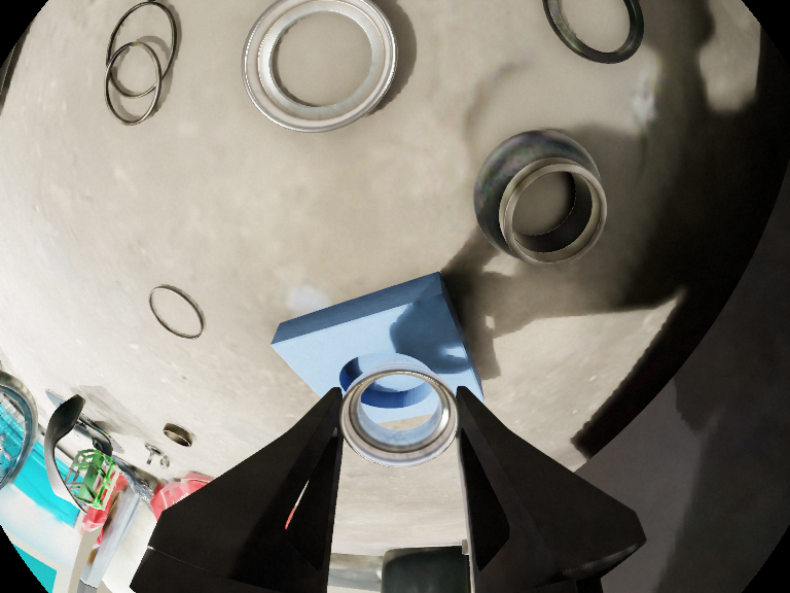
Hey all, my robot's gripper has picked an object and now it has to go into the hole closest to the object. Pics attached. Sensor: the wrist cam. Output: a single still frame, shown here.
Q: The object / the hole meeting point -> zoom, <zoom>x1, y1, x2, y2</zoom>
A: <zoom>310, 200, 560, 450</zoom>
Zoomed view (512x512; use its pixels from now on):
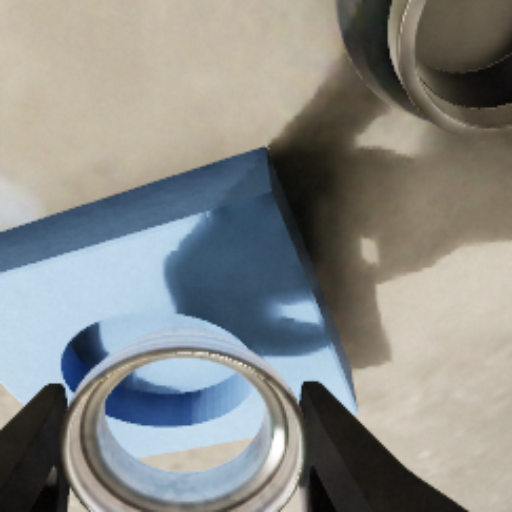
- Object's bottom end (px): (184, 407)
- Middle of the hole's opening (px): (158, 376)
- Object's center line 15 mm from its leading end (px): (183, 450)
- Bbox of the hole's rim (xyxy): [60, 312, 256, 426]
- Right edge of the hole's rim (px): (256, 380)
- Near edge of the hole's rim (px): (159, 312)
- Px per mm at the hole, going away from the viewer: 2.5
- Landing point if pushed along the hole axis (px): (187, 331)
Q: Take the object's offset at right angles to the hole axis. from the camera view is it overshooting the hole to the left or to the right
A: to the right
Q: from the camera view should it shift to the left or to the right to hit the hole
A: to the left
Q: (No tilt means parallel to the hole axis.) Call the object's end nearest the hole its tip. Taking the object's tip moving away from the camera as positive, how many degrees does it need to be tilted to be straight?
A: -27°
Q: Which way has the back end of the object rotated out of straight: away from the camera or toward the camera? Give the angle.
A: Toward the camera, 27°
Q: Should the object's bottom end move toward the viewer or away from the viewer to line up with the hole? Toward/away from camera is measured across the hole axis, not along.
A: Away
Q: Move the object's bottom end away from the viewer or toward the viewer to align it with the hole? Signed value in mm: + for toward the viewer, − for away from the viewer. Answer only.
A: -16.8
